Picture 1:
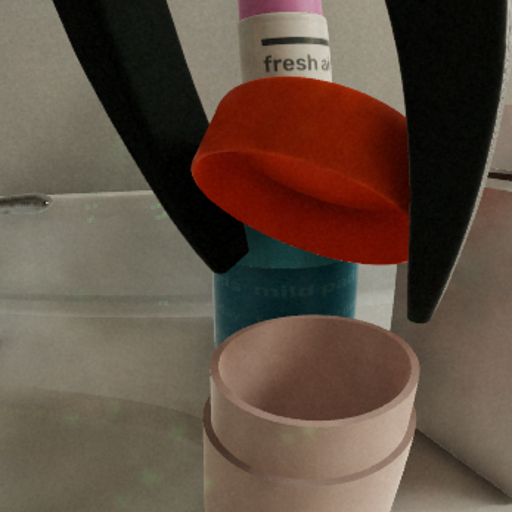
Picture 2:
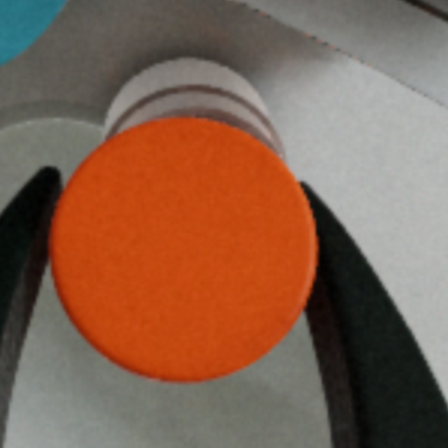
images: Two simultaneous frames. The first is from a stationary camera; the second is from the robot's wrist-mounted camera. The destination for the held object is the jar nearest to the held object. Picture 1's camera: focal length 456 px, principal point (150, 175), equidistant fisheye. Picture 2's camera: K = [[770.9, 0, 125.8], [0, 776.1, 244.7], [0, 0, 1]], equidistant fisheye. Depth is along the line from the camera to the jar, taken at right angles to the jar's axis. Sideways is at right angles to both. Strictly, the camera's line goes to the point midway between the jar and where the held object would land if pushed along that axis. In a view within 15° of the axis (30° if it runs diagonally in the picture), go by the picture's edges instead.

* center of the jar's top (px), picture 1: (315, 360)
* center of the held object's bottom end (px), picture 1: (304, 216)
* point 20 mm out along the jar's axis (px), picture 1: (320, 283)
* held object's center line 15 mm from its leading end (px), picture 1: (324, 158)
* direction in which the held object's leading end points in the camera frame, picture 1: [-0.43, 0.86, -0.27]
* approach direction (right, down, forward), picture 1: [0.07, 0.99, 0.14]
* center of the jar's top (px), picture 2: (195, 199)
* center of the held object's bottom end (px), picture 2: (181, 260)
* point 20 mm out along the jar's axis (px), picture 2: (198, 232)
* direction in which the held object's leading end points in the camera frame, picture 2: [0.04, 0.21, 0.98]
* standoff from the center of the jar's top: 34.6 mm
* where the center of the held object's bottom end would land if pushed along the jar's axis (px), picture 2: (177, 199)
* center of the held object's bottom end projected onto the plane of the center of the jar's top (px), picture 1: (299, 354)

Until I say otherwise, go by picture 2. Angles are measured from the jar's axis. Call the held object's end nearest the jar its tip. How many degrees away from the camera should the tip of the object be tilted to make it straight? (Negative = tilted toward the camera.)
-38.0°

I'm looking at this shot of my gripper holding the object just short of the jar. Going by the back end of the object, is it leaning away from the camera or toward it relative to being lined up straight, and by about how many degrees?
Toward the camera, 38.0°

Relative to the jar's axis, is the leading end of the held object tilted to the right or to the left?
left

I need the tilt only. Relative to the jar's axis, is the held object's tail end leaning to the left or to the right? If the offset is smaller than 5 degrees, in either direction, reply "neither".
neither
